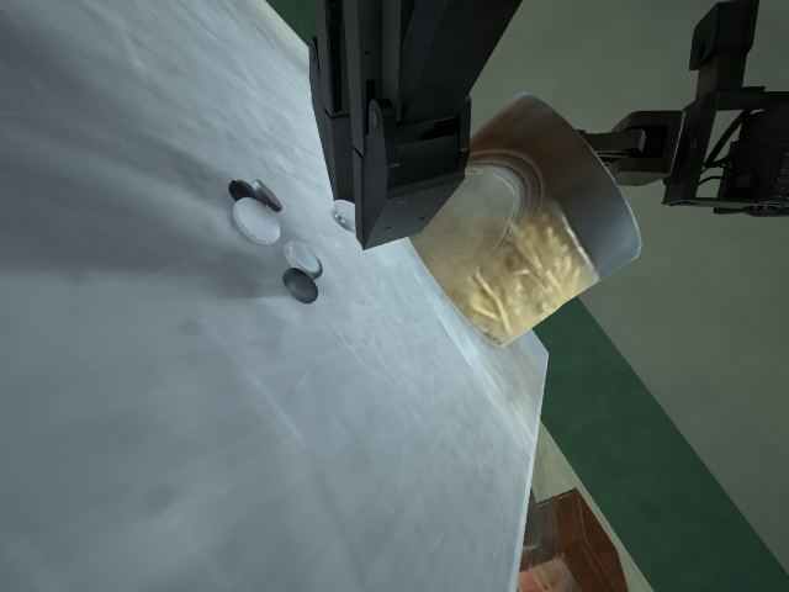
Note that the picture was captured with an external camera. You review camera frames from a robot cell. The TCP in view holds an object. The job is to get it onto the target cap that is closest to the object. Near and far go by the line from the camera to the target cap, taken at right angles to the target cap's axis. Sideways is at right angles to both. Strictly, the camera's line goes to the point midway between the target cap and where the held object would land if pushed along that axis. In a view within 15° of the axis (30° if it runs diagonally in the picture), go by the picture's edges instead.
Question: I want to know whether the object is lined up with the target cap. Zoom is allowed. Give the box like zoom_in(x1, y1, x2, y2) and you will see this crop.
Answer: zoom_in(250, 160, 380, 290)
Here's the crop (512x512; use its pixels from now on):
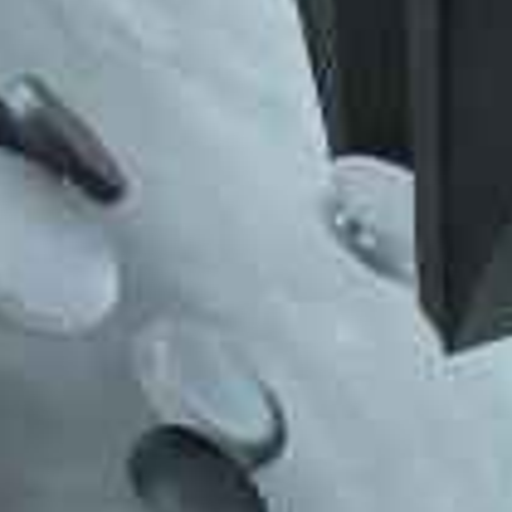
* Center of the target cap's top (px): [223, 385]
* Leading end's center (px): [400, 235]
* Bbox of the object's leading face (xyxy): [313, 172, 483, 300]
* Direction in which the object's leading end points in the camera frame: [-0.54, 0.65, 0.54]
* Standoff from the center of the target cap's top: 25.9 mm
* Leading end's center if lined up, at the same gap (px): [395, 232]
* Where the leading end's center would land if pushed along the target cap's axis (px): [228, 386]
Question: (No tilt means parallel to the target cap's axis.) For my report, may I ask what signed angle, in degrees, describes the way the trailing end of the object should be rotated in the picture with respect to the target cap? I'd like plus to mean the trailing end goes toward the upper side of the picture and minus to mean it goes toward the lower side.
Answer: -15°
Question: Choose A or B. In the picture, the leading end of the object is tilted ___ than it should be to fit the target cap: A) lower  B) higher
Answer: A
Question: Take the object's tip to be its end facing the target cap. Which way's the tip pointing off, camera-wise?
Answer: Away from the camera.
